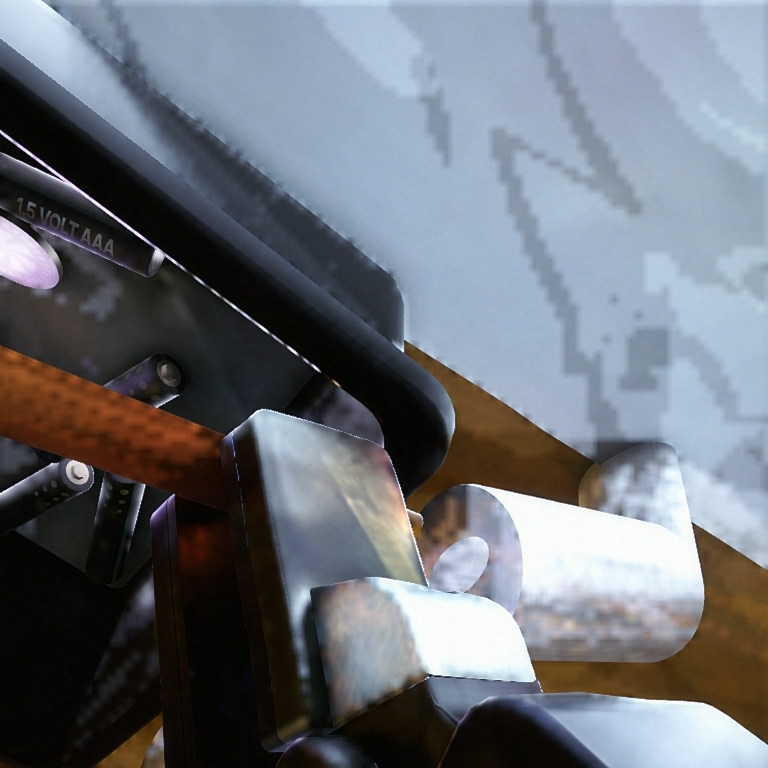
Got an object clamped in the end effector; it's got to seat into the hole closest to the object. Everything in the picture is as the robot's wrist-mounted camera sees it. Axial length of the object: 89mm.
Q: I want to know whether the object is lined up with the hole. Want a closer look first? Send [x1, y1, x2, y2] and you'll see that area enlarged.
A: [90, 240, 560, 710]
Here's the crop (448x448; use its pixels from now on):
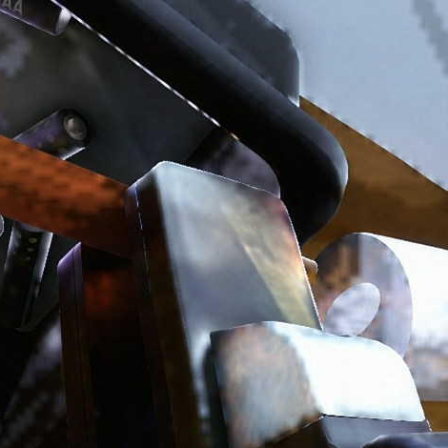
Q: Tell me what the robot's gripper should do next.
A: Tilt the object's tail end 9° toward the bottom of the picture and 2° nearer to the camera, pivoting on its leading end. Move the object 3.2 mm toward the bottom of the picture and 2.0 mm nearer to the camera. Then guide it straight in.
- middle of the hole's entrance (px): x=350, y=313
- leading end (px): x=295, y=284
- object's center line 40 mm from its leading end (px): x=62, y=199
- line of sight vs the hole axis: 44°
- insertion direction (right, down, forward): [0.76, 0.23, 0.61]
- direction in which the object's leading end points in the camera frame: [0.75, 0.38, 0.54]
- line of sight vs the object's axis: 52°
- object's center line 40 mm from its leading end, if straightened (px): x=53, y=249
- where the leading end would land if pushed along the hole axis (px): x=344, y=291
